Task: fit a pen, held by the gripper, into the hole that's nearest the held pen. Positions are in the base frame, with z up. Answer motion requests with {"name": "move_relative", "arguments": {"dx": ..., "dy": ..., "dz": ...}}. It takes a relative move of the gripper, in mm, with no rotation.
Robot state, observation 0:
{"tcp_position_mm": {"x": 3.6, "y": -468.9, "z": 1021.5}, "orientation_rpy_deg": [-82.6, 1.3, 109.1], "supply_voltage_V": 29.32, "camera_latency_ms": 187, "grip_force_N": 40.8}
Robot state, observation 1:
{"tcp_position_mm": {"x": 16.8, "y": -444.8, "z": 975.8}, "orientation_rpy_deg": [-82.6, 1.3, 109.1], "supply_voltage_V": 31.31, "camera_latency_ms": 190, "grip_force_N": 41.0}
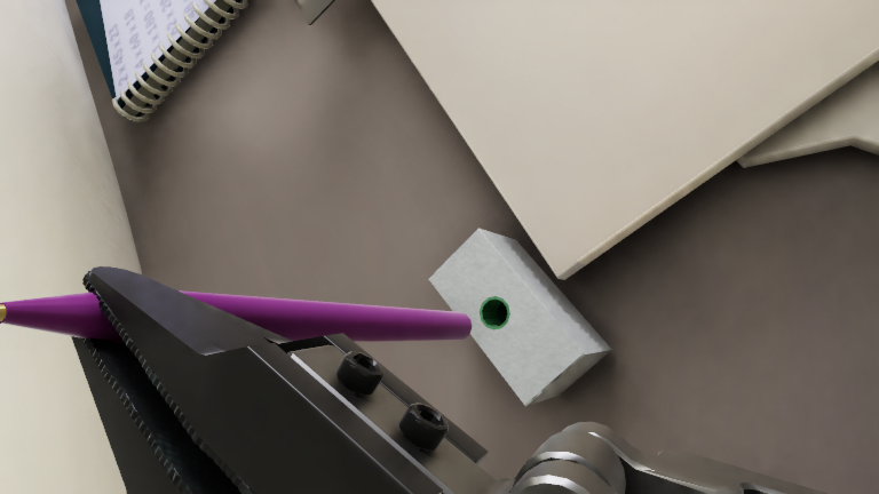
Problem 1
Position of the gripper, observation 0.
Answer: {"x": 3.6, "y": -468.9, "z": 1021.5}
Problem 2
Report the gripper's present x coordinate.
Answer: 16.8 mm
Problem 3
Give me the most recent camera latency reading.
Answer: 190 ms
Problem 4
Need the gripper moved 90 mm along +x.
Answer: {"name": "move_relative", "arguments": {"dx": 90.0, "dy": 0.0, "dz": 0.0}}
